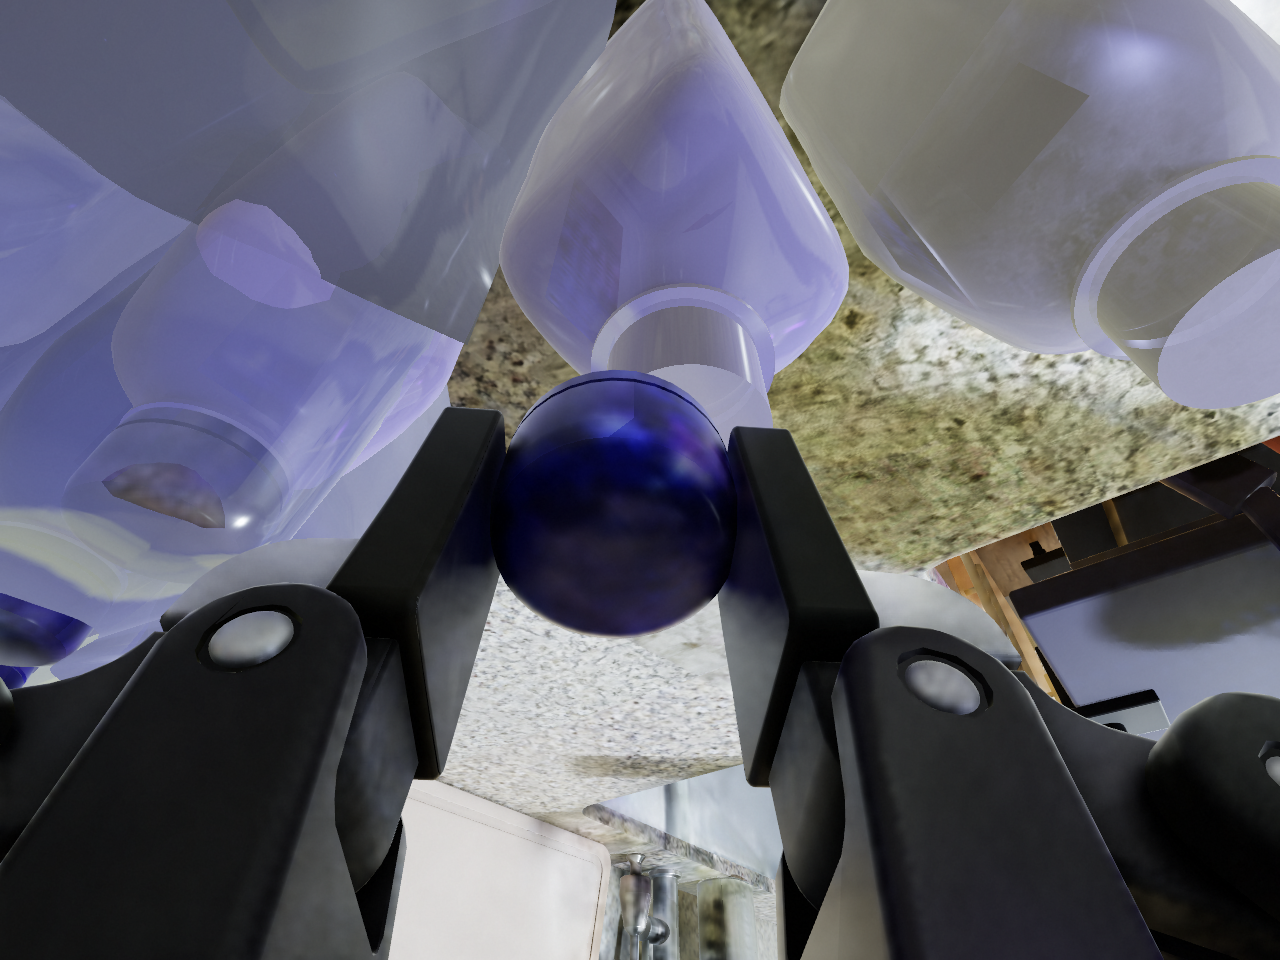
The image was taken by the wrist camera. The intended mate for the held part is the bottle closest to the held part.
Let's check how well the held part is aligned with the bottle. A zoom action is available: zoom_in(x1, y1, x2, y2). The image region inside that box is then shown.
zoom_in(490, 320, 960, 790)
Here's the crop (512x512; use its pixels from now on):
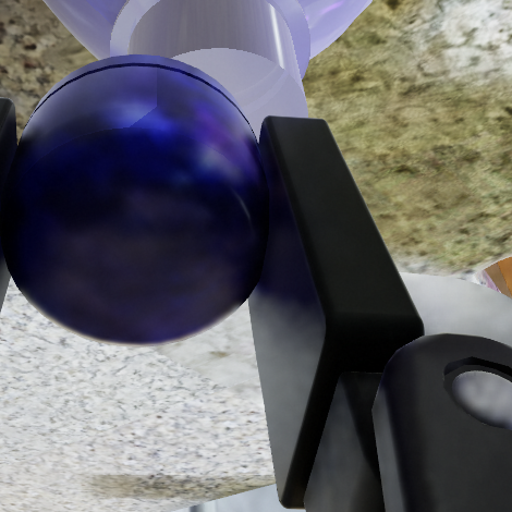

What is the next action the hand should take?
Tilt the held part's tail end 15° to the far side, pivoting on its leading end. Move the held part 10.1 mm right and 0.7 mm to the far side. Then guide it straight on.

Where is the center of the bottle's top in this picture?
(214, 126)

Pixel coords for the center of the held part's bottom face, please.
(139, 167)

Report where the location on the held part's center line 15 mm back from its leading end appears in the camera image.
(136, 231)

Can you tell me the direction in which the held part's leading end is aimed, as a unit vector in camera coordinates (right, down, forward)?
[-0.01, -0.49, 0.87]

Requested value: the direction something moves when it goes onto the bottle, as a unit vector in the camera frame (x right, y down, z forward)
[0.02, -0.70, 0.72]

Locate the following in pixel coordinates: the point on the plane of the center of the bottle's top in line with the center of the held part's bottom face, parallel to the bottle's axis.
(142, 123)

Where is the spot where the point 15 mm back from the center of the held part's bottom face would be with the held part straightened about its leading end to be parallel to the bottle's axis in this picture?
(134, 257)

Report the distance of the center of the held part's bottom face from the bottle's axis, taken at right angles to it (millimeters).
10.1 mm
